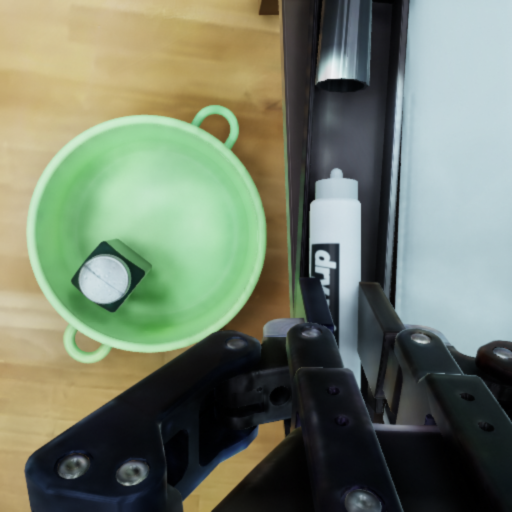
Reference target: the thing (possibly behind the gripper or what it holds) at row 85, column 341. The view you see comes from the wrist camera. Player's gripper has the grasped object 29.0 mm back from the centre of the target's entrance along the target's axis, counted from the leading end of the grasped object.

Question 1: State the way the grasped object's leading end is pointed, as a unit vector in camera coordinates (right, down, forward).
[0.02, -1.00, 0.05]
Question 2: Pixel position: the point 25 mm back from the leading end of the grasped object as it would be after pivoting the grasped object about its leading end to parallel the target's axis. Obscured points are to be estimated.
(332, 239)
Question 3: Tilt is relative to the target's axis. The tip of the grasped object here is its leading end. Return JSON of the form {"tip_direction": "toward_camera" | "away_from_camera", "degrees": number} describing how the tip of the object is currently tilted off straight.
{"tip_direction": "away_from_camera", "degrees": 6.9}
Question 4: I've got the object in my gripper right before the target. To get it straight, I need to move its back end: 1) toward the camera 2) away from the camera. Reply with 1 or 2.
2
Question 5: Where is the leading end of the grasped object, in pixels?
(336, 168)
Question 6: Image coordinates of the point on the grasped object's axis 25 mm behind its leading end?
(336, 239)
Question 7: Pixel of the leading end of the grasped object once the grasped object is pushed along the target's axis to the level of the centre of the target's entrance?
(341, 83)
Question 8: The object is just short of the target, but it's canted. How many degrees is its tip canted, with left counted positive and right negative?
+3.1°
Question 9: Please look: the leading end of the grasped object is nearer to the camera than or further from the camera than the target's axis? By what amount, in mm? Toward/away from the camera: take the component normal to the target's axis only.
3.1 mm nearer
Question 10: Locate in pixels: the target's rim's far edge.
(341, 91)
